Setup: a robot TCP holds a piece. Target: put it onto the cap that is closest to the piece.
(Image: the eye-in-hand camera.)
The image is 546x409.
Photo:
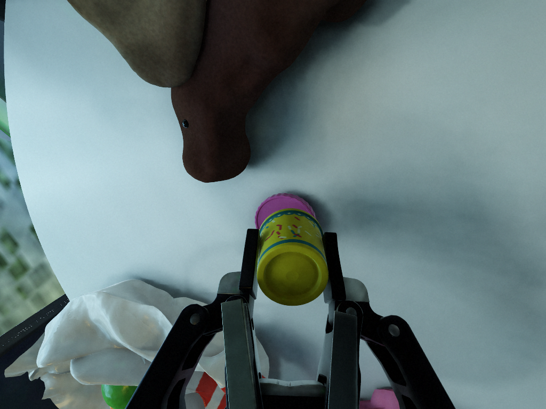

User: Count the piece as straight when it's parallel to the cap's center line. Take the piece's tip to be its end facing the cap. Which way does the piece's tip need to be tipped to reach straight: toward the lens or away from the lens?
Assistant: Toward the lens, by 12°.

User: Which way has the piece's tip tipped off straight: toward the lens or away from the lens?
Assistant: Away from the lens, by 12°.

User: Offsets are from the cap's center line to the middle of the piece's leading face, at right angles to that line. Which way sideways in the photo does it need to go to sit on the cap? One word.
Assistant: left

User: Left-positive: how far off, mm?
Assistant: -9 mm

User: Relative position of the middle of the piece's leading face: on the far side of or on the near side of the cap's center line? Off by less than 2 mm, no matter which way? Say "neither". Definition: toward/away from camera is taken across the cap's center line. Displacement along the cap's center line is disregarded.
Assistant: Near side

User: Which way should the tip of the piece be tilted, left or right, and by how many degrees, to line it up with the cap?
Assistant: Right, 10 degrees

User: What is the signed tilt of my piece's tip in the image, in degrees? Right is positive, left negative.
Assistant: -10°
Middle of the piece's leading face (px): (290, 238)
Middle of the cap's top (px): (284, 224)
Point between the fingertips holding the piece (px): (291, 235)
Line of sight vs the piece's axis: 25°
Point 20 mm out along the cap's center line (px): (278, 236)
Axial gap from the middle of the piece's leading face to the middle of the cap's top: 22 mm
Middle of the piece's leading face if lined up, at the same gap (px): (277, 238)
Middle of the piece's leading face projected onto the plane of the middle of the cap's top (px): (296, 223)
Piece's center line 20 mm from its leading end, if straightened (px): (283, 254)
